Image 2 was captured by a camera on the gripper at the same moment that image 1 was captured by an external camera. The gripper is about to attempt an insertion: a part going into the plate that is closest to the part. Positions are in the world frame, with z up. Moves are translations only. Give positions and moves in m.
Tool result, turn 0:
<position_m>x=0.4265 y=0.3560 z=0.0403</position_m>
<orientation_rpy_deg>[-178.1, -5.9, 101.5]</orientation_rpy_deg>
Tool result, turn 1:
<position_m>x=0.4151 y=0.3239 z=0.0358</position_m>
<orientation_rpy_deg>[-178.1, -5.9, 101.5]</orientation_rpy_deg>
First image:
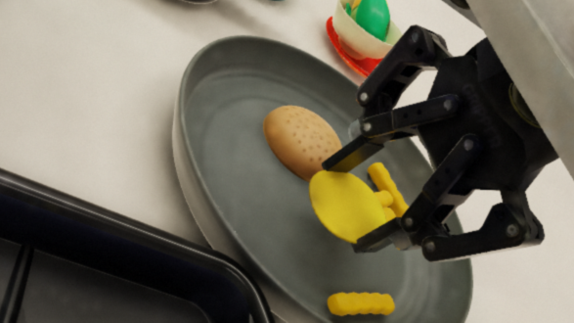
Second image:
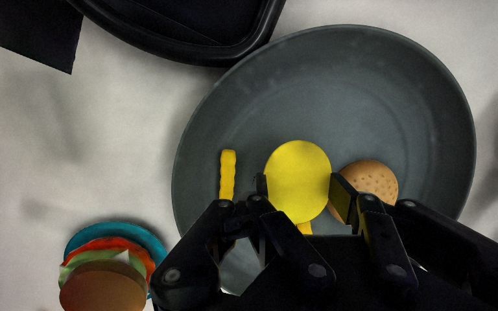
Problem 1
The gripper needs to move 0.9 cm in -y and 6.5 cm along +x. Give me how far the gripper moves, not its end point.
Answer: x=0.0650 y=-0.0090 z=0.0000
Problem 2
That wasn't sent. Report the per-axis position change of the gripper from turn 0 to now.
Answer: x=-0.0114 y=-0.0321 z=-0.0045
